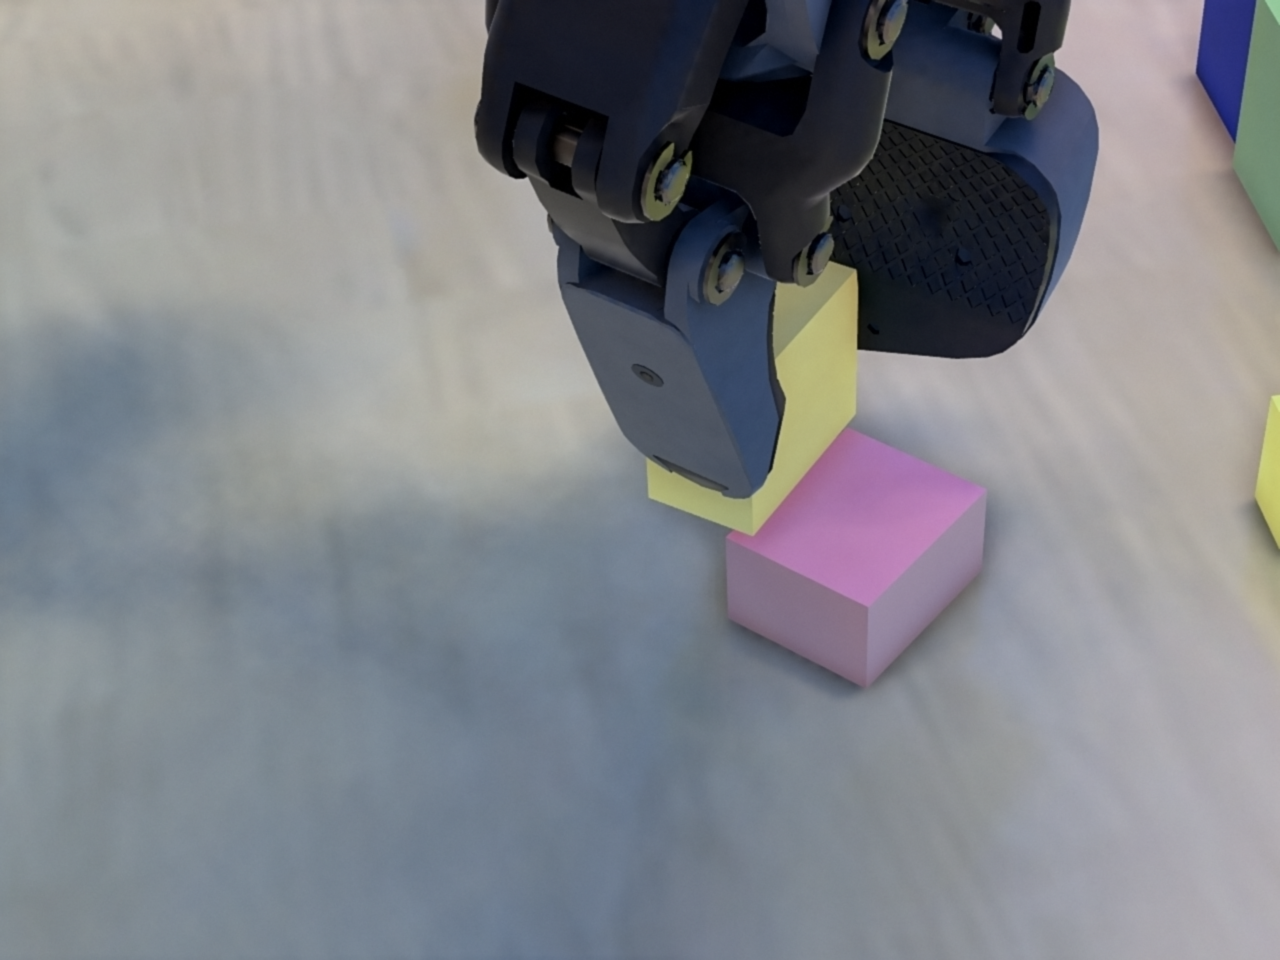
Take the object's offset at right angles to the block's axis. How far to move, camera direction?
10.6 mm toward the camera.
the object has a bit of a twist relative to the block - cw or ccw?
ccw
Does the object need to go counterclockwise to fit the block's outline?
No
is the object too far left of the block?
yes
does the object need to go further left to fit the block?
no
